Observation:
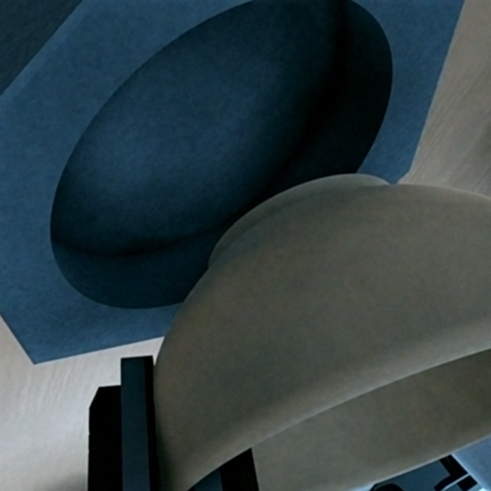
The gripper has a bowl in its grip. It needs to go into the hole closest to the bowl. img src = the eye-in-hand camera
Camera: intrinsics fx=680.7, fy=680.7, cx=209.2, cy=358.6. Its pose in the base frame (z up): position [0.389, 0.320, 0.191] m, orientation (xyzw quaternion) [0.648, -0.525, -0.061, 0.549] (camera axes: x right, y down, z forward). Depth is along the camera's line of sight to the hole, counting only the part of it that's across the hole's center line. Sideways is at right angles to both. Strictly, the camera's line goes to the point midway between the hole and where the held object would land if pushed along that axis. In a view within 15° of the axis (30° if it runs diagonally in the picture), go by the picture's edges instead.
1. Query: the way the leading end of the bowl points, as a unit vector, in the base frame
[0.16, -0.15, -0.98]

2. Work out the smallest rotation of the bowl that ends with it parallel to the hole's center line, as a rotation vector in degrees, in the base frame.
[8, 9, 0]

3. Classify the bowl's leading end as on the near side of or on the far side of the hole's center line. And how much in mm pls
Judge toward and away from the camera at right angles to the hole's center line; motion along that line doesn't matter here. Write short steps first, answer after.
Leading end at (302, 242), hole at (231, 180)
Gap along the axis ≈ 9.0 mm
Pushed straight in, it lands at (282, 216)
Its miss has a component of 60.0 px to the far side
Scale that way ≈ 2.28 px/mm
Offset = 60.0 / 2.28 = 26.3 mm
Answer: Far side, 26.3 mm

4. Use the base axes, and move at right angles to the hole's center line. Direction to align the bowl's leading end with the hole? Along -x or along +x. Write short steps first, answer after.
Move right ≈ -4.3 mm, along [0.84, -0.55, 0.00]
Move to the far side ≈ -26.3 mm, along [-0.55, -0.84, 0.00]
x: -4.3 × 0.84 + -26.3 × -0.55 = 10.9 mm
Answer: +x

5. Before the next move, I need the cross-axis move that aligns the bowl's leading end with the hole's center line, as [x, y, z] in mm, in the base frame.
[10.8, 24.4, 0.0]
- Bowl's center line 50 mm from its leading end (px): (385, 431)
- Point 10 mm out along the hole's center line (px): (255, 212)
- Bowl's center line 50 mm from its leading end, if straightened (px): (431, 407)
